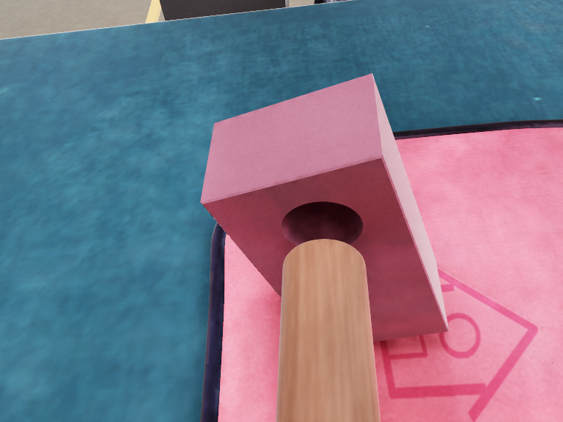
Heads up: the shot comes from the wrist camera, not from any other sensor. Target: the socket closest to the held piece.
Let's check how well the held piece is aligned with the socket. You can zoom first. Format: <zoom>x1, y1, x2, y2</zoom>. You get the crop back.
<zoom>170, 130, 450, 410</zoom>
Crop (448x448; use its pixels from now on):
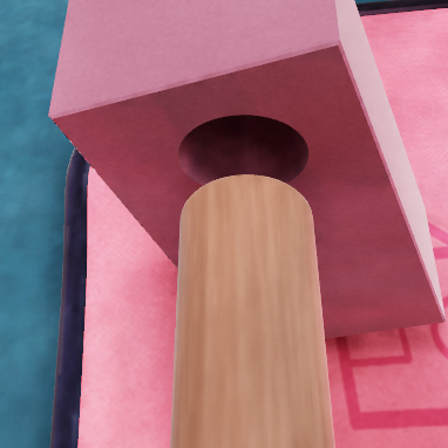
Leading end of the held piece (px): (245, 210)
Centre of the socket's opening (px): (242, 156)
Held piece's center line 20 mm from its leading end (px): (248, 301)
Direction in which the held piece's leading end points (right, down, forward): [0.04, -0.72, 0.69]
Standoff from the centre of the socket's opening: 12.4 mm
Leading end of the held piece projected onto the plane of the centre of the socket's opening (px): (244, 158)
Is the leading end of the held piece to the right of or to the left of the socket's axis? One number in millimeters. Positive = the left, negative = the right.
-0.4
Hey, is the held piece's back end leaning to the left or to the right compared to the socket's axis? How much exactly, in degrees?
0.3° right
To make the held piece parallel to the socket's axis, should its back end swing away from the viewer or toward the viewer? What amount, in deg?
4.6° away
